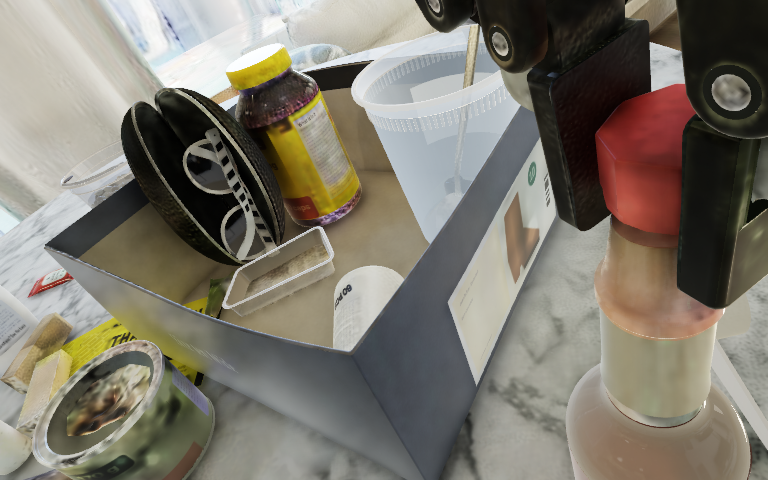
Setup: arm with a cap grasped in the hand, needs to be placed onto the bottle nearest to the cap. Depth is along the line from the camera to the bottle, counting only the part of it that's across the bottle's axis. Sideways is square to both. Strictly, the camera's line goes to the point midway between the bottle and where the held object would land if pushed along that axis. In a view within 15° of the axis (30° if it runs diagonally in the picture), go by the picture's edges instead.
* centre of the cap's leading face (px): (675, 187)
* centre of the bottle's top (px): (660, 216)
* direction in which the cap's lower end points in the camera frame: [0.38, 0.68, 0.63]
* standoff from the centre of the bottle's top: 7.7 mm
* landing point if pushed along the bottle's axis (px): (673, 219)

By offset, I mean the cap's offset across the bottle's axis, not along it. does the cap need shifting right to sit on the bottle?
no

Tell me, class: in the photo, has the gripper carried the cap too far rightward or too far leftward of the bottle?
It has carried it too far rightward.

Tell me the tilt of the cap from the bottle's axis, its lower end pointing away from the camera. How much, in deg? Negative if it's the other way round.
+4

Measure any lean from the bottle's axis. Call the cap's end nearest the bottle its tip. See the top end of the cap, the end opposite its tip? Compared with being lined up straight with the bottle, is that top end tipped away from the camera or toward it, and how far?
Toward the camera, 4 degrees.

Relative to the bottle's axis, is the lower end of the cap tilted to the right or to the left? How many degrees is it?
2° right

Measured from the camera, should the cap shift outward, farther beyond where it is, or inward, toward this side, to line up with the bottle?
Outward

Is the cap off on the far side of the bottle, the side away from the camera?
No
